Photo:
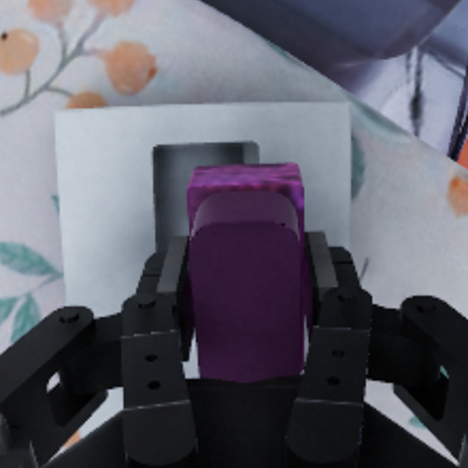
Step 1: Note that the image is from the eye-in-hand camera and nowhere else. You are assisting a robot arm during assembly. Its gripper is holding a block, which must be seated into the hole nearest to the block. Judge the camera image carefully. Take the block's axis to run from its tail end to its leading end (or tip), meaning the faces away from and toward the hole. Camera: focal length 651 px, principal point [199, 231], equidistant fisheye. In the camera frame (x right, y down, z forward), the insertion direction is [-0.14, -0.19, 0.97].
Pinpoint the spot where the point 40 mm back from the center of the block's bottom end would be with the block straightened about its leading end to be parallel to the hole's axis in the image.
[283, 295]

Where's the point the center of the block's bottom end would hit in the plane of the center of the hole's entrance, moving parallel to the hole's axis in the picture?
[243, 252]

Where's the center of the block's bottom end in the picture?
[250, 259]

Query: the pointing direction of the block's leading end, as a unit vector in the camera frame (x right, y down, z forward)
[0.08, -0.39, 0.92]

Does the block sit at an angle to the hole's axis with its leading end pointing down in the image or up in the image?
up

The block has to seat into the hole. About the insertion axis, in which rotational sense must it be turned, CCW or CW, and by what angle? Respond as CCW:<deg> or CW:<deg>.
CW:3

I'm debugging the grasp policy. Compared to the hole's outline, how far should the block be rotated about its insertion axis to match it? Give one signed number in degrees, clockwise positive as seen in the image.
3°

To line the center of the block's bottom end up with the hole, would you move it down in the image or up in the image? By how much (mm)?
up, 3.5 mm

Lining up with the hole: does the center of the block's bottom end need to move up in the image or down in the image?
up

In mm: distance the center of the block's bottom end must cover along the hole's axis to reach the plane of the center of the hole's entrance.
Hard to tell from this far: roughly 0 to 22 mm. A closer look would settle it.

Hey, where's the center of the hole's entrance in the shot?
[208, 243]

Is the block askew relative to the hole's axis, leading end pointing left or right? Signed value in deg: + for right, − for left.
13

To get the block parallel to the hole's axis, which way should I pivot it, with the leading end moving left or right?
left

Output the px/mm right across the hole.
3.0

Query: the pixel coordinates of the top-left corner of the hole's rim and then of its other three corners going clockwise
[151, 144], [258, 140], [260, 333], [160, 341]

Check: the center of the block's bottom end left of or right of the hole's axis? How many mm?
right, 11.8 mm
